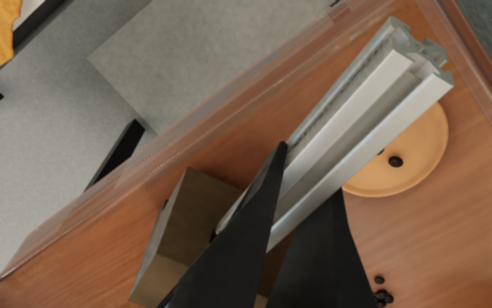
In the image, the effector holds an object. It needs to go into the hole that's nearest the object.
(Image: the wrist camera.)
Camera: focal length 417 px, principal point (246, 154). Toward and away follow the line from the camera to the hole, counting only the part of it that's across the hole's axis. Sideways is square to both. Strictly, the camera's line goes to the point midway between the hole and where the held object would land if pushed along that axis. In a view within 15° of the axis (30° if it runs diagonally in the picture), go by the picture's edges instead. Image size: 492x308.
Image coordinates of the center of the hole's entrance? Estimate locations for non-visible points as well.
(228, 251)
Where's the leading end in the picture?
(231, 246)
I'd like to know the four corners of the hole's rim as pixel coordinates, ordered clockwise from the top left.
(213, 227), (249, 243), (244, 277), (204, 261)
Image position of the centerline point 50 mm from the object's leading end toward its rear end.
(280, 196)
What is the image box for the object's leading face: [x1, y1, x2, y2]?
[207, 221, 254, 273]
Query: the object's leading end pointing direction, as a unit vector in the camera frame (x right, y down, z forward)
[-0.43, 0.58, 0.69]
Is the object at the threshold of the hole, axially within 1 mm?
No
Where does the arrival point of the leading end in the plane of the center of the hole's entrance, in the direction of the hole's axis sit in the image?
(225, 255)
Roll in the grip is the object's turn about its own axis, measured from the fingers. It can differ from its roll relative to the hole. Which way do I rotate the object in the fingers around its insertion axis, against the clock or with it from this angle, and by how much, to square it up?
Against the clock, 3°
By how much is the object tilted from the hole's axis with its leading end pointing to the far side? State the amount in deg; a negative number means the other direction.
6
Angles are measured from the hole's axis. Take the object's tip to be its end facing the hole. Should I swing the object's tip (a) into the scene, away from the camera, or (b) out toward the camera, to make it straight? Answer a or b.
b
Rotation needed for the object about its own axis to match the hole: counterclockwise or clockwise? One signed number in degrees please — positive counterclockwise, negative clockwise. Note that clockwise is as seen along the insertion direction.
2
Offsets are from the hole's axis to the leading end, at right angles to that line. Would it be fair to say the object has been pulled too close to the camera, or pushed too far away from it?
pulled
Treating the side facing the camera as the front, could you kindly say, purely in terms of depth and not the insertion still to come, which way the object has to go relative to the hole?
Toward the back
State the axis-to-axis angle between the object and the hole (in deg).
7 degrees
